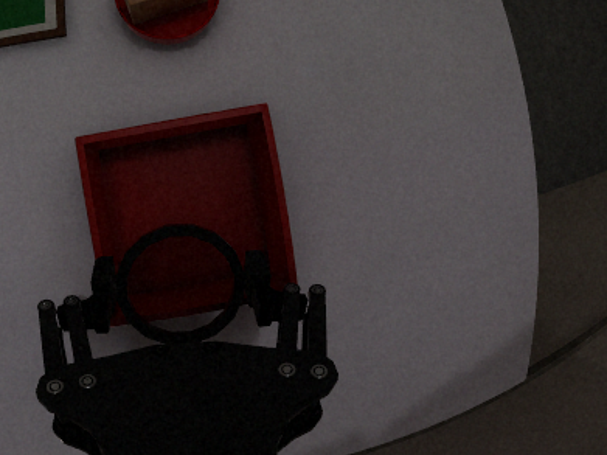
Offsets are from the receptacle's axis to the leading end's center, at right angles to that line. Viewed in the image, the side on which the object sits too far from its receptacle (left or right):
Left

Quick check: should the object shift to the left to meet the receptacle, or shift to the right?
It should shift to the right.

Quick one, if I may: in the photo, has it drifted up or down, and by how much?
Down, 29.3 mm

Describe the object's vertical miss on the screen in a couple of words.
Too far down
